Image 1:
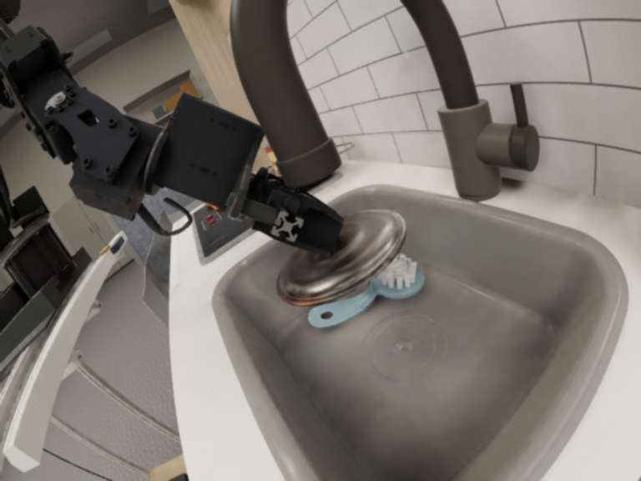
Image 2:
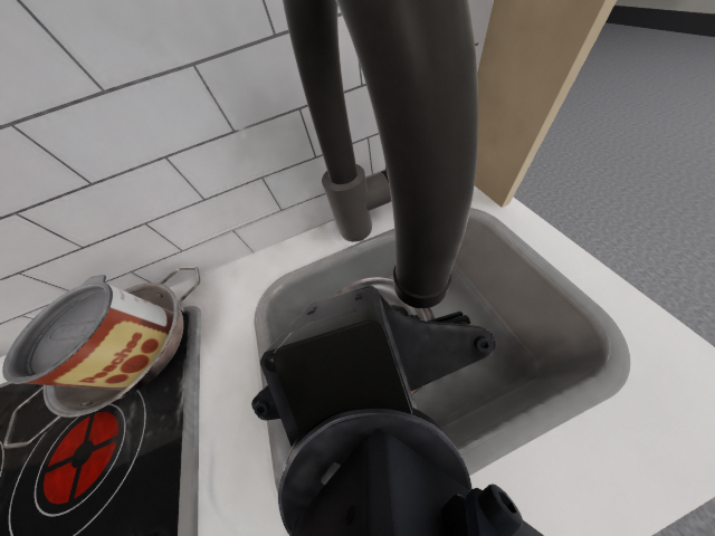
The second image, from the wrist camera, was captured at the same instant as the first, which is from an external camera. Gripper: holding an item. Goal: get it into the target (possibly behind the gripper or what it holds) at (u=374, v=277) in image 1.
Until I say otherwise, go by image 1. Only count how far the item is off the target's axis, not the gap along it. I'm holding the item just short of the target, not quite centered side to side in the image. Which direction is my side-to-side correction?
Rightward.

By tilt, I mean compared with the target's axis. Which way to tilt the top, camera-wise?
Toward the camera.

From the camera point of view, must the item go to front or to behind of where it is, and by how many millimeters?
To front, 28.4 mm

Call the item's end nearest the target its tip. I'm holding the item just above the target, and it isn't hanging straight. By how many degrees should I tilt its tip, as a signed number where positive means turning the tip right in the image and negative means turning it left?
-6°
